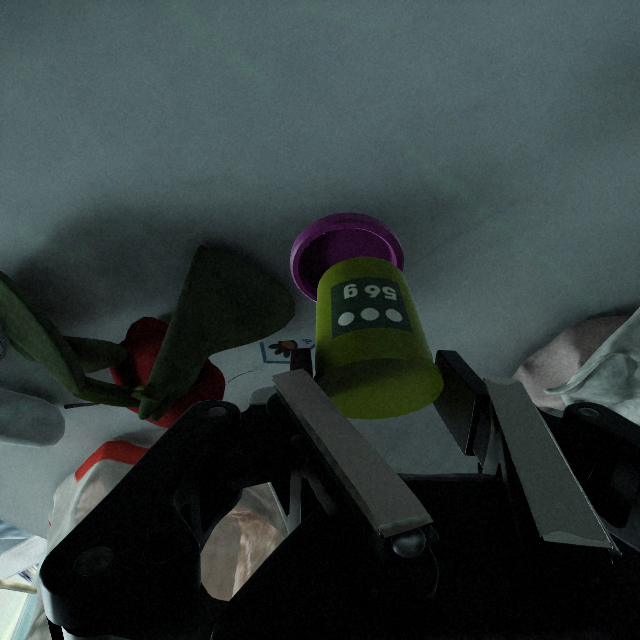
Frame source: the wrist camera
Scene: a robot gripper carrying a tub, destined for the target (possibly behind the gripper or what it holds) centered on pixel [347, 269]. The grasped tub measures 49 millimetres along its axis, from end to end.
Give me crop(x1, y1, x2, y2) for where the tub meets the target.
crop(220, 180, 500, 460)
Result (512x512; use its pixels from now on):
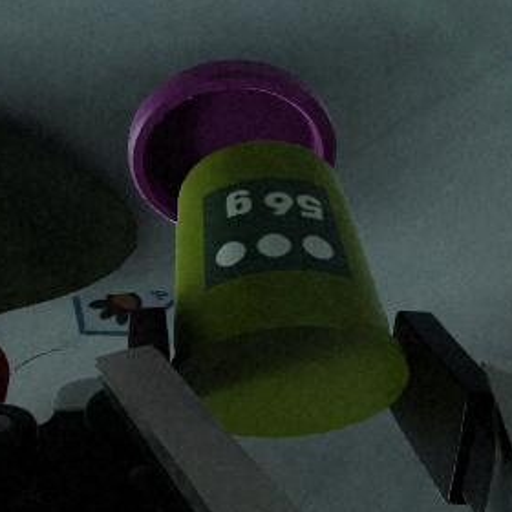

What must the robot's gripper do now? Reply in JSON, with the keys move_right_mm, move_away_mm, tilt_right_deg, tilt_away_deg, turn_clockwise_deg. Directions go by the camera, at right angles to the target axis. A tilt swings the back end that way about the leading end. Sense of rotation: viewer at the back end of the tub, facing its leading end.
{"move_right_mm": -5.3, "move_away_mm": 0.1, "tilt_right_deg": 0, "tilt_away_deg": -8, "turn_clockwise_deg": 0}

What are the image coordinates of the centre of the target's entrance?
(232, 163)

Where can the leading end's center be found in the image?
(258, 194)

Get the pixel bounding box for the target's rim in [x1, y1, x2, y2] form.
[144, 88, 320, 226]

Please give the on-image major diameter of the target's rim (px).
176 px

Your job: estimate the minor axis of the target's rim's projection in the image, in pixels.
136 px

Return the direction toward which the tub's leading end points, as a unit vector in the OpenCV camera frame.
[-0.02, -0.81, 0.59]

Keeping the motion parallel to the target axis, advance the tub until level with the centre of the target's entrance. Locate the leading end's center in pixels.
(254, 160)

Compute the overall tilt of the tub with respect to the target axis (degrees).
7.7°
